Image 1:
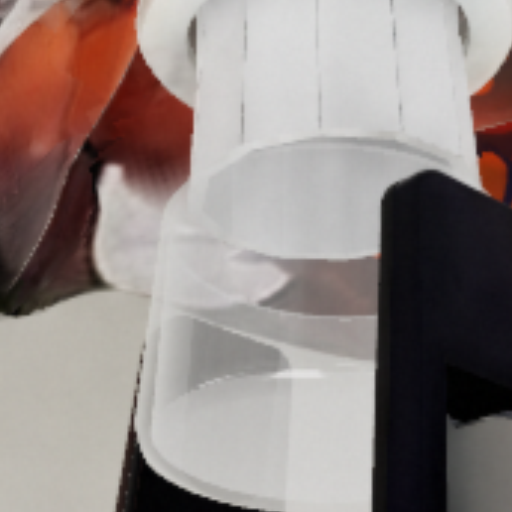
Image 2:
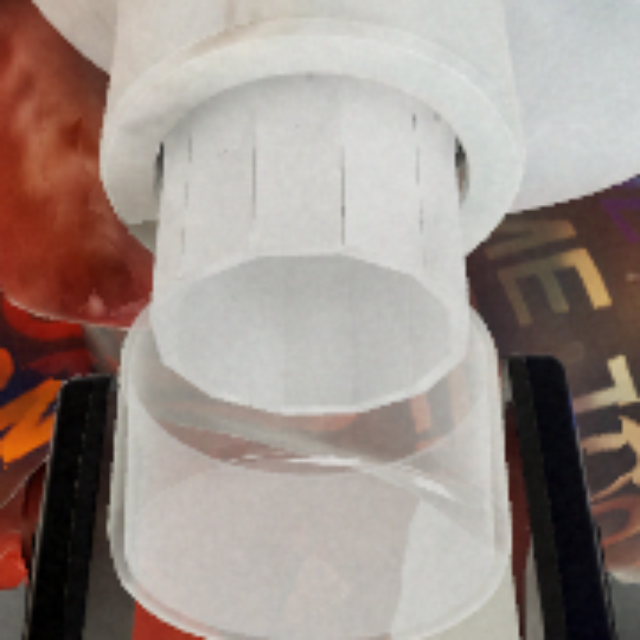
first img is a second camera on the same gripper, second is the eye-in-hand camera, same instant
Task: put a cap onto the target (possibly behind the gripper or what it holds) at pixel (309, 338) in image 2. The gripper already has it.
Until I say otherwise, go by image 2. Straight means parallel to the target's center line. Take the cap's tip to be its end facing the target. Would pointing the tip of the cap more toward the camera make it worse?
No
